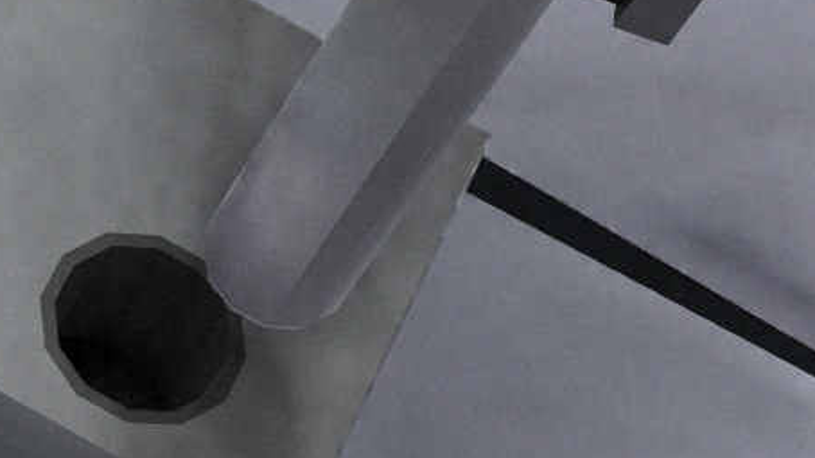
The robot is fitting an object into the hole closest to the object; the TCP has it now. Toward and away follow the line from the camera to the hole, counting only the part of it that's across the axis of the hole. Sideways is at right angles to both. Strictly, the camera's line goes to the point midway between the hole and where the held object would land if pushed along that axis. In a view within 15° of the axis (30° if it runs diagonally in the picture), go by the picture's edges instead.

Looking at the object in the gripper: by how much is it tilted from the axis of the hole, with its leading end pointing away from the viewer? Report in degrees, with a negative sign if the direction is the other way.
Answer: -5
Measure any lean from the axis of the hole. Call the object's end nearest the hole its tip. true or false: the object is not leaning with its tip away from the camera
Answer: true
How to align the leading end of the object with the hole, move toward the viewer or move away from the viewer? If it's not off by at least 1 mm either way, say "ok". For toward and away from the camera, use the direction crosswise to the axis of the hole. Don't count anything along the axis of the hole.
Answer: toward
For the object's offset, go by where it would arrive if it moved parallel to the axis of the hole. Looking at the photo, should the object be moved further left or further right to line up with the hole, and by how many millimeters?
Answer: Further left, 5.5 mm
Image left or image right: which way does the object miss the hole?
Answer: Image right
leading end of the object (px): (269, 270)
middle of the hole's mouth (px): (143, 327)
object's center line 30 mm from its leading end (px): (414, 52)
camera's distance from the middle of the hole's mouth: 34.9 cm
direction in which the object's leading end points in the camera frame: [-0.32, 0.51, 0.80]
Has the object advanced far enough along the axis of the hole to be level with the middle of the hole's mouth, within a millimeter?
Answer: no
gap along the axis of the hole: 10.8 mm
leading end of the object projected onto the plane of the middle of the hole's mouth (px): (225, 332)
